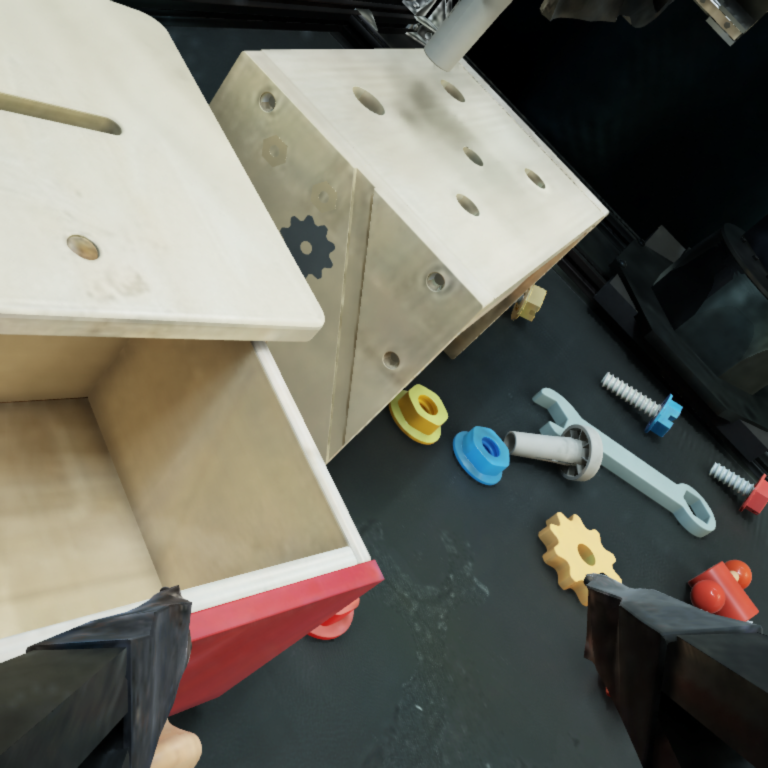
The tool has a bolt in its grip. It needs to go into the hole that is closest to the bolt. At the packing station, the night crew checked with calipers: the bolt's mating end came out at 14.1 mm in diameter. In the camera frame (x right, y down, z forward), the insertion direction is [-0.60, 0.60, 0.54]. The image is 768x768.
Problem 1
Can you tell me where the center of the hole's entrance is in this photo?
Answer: [368, 100]
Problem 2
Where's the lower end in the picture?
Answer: [436, 59]
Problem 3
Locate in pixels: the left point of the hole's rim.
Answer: [353, 87]
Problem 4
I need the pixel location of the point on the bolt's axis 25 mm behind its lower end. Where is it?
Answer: [478, 7]
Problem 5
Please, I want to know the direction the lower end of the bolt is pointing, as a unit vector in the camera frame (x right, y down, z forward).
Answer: [-0.60, 0.58, 0.55]
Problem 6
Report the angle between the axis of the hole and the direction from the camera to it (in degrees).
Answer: 70°
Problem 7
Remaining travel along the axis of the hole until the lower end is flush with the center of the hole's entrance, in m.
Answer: 0.0302 m
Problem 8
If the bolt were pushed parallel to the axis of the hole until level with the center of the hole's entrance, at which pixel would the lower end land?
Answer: [390, 118]
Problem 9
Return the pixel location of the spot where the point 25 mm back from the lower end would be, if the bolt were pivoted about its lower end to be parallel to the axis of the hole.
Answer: [478, 7]
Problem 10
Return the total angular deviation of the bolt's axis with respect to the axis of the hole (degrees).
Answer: 1°
